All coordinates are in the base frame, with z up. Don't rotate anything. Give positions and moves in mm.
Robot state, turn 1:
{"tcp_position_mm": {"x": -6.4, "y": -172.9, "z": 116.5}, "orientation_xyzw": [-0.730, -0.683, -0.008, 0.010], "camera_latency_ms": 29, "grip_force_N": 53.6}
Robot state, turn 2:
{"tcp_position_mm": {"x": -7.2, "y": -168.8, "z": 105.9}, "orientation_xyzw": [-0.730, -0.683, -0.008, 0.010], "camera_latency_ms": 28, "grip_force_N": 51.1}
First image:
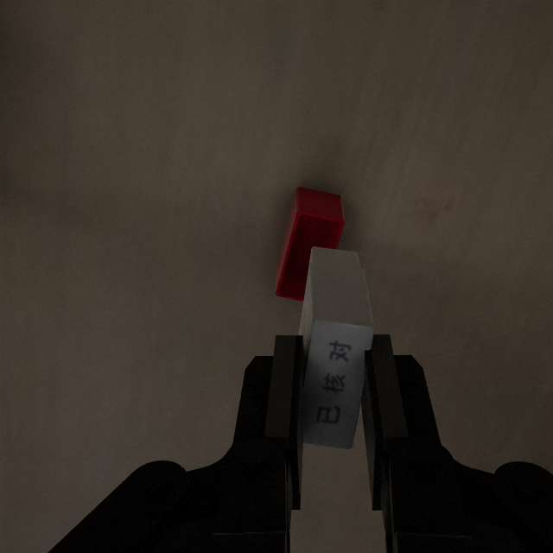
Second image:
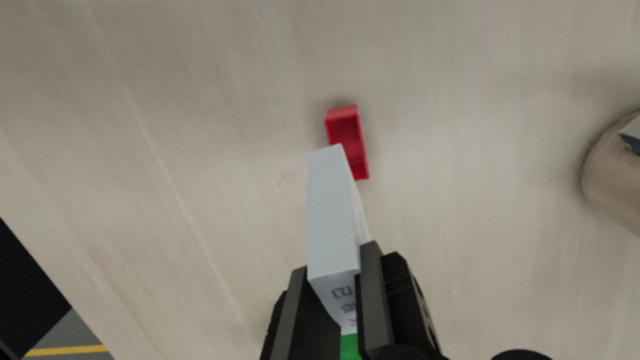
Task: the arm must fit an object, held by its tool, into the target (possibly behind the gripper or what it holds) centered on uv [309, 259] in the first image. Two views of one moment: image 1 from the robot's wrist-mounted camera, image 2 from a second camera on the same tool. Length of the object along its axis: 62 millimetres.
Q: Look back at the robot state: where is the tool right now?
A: {"x": -7.2, "y": -168.8, "z": 105.9}

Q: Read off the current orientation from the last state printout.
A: [-0.730, -0.683, -0.008, 0.010]
